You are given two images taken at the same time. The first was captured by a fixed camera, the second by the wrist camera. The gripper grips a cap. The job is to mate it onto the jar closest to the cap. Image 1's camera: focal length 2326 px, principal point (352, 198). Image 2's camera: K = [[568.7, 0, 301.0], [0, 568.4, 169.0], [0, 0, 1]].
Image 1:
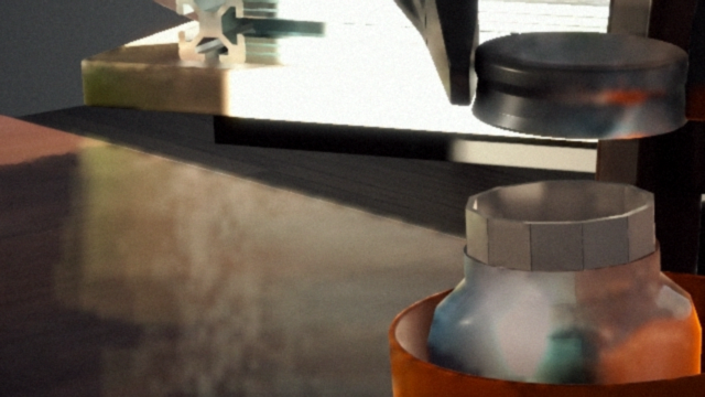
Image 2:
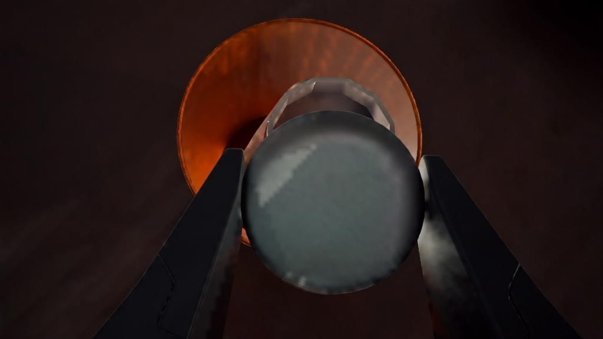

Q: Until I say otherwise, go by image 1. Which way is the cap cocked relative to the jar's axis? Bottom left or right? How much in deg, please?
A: 4° left
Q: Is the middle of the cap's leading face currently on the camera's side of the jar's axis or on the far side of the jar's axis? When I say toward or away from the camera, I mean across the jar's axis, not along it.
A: Far side
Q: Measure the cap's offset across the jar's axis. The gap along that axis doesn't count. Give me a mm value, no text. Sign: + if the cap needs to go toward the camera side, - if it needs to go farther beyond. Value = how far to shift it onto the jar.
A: 19.7
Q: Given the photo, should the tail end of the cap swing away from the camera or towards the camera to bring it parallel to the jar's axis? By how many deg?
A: 1° away
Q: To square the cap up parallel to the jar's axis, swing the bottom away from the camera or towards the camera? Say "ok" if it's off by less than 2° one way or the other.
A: ok
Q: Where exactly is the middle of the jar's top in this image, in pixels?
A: (560, 200)
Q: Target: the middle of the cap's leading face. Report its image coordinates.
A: (579, 115)
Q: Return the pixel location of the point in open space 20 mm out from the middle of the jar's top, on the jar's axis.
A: (557, 96)
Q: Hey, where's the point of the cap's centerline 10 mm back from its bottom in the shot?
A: (581, 65)
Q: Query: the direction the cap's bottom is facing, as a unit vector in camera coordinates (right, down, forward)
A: [-0.01, 0.97, 0.26]
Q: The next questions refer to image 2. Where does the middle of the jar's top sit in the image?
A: (332, 138)
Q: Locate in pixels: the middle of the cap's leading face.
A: (328, 206)
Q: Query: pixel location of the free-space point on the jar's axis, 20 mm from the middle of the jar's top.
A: (345, 119)
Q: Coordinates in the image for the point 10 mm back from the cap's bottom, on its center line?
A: (332, 200)
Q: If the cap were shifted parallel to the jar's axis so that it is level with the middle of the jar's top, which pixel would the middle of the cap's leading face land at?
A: (321, 211)
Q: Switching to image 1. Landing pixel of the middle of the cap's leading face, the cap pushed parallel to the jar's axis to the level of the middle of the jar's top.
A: (581, 177)
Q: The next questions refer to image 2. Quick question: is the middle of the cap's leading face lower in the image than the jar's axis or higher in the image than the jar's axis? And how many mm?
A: 19.9 mm lower
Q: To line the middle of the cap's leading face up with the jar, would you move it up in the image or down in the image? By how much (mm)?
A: 19.9 mm up
